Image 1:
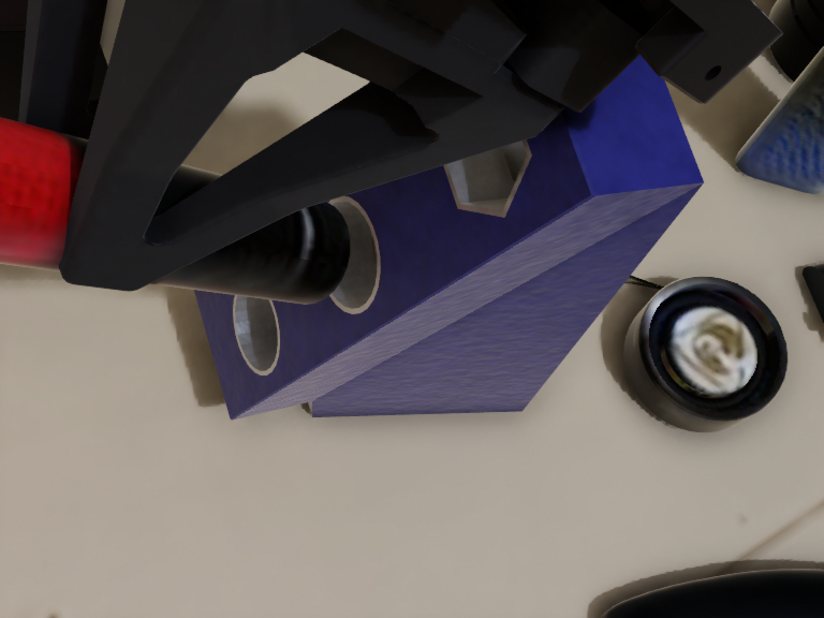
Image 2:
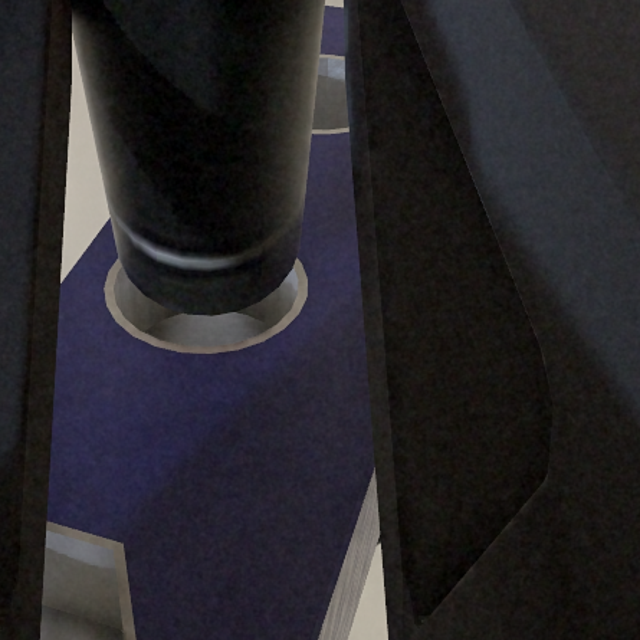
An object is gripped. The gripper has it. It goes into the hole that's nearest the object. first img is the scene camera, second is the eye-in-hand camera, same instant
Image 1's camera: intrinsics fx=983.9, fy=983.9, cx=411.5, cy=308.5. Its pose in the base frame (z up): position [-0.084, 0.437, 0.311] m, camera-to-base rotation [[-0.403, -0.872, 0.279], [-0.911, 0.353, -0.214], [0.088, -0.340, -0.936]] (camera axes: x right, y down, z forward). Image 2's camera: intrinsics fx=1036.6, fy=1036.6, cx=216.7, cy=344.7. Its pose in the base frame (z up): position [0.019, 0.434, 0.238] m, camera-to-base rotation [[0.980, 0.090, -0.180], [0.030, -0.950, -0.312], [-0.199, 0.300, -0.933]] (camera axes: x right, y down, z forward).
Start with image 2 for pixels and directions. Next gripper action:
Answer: Tilt the object's tail end 22° away from the viewer, pivoting on its leading end. Move the object 1.6 mm away from the viewer. Then guide it straight in.
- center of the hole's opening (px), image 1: [346, 255]
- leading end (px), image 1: [316, 253]
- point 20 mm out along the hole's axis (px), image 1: [265, 266]
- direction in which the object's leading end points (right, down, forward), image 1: [0.61, 0.09, 0.79]
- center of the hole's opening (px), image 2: [205, 284]
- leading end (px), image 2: [208, 240]
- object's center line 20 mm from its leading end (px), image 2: [202, 141]
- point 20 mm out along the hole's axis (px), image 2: [200, 150]
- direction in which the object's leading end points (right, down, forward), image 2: [0.02, 0.43, 0.90]
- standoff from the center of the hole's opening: 8.1 mm
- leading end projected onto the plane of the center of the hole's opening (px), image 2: [209, 291]
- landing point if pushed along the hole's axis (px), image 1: [348, 249]
